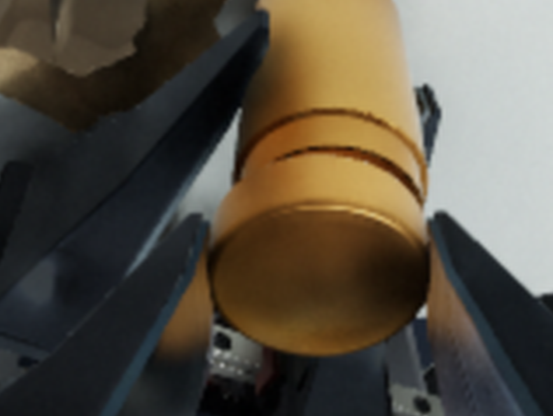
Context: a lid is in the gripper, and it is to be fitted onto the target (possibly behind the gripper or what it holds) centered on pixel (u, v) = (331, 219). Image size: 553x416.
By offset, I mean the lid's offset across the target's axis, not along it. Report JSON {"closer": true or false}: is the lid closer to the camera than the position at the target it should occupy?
{"closer": true}
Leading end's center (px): [318, 240]
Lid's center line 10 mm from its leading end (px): [319, 286]
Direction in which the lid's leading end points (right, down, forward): [0.06, -0.65, 0.75]
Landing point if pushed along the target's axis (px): [318, 212]
